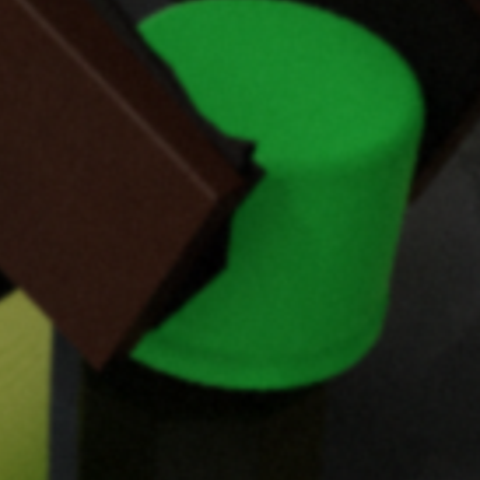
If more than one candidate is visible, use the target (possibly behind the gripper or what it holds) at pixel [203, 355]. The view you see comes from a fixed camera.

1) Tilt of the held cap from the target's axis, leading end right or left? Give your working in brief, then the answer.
Leading end at (225, 291)
20 mm back along its center line: (262, 120)
If it were straight, that would be at (238, 107)
The difference has a component of 24.8 px right
At about 10.93 px/mm, that's 24.8 / 10.93 = 2.3 mm
Its tail end leans asin(2.3 / 20) = 7° that way, so its leading end points left
=> Left
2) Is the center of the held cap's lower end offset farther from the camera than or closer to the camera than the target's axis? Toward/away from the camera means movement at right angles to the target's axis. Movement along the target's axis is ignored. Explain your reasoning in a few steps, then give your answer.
Leading end at (225, 291), target at (203, 355)
Gap along the axis ≈ 6.0 mm
Pushed straight on, it lands at (222, 343)
Its miss has a component of 12.9 px farther from the camera
Scale that way ≈ 5.48 px/mm
Offset = 12.9 / 5.48 = 2.4 mm
=> Farther
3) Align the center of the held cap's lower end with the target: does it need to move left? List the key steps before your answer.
Leading end at (225, 291), target at (203, 355)
Gap along the axis ≈ 6.0 mm
Pushed straight on, it lands at (222, 343)
Its miss has a component of 17.5 px right
Scale that way ≈ 10.42 px/mm
Offset = 17.5 / 10.42 = 1.7 mm
=> Yes
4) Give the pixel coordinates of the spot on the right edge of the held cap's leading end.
(383, 314)
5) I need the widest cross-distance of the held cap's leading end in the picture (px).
318 px
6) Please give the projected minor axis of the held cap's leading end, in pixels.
186 px
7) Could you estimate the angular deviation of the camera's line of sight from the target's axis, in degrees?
58°
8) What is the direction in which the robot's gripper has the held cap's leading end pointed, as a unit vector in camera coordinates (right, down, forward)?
[-0.07, 0.77, 0.64]
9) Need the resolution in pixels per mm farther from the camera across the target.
5.5
